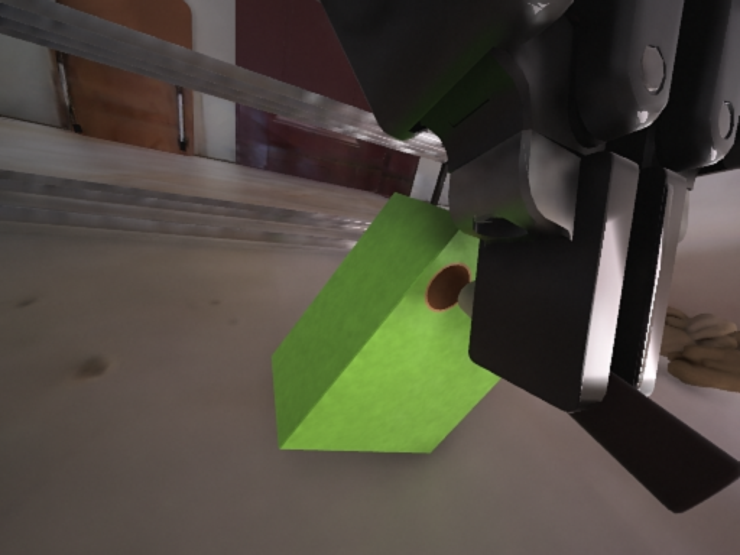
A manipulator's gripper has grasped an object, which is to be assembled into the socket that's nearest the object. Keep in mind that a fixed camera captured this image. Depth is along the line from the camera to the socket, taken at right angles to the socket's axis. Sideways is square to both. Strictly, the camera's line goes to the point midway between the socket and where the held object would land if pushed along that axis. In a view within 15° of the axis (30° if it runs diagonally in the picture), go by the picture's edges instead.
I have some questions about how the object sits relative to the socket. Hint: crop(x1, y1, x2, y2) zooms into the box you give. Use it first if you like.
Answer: crop(370, 200, 520, 350)
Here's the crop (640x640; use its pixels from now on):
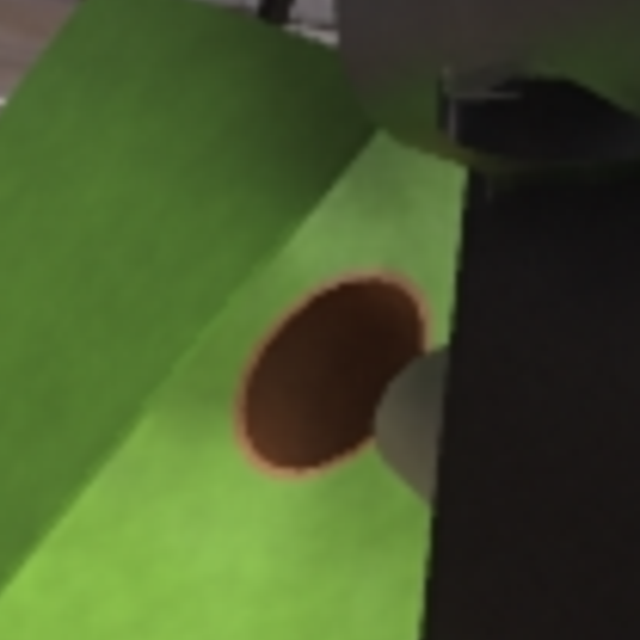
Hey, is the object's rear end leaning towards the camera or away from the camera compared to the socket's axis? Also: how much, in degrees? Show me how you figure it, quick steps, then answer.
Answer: Leading end at (437, 404)
10 mm back along its center line: (548, 499)
If it were straight, that would be at (566, 493)
The difference has a component of 8.2 px towards the camera
At about 9.04 px/mm, that's 8.2 / 9.04 = 0.9 mm
Its rear end leans asin(0.9 / 10) = 5° that way, so its leading end points away from the camera
So: 5° towards
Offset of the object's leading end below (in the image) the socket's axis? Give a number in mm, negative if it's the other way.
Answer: -2.5
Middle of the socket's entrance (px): (335, 378)
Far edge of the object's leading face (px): (477, 434)
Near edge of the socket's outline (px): (273, 335)
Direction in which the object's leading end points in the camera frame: [-0.27, -0.48, 0.84]
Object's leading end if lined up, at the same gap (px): (404, 429)
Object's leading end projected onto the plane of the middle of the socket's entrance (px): (365, 355)
